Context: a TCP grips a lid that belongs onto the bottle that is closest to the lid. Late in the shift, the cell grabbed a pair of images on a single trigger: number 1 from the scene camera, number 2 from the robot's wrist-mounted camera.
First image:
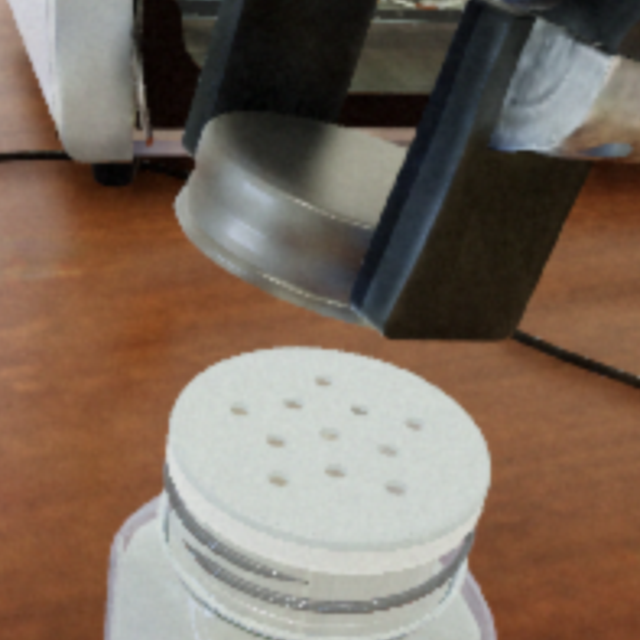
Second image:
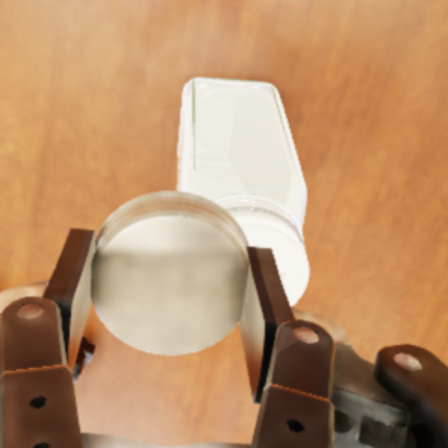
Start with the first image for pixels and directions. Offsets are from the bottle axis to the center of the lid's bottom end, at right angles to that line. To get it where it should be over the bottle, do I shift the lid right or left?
right
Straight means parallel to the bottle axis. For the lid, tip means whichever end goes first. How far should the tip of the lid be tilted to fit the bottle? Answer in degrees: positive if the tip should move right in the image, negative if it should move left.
+9°
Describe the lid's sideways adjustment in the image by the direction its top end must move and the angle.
Left, 9°
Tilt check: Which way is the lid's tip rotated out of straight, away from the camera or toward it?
The tip is rotated 8° toward the camera.
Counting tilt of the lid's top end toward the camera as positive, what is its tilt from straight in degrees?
-8°
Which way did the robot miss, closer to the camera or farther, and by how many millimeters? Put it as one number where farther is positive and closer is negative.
+26 mm
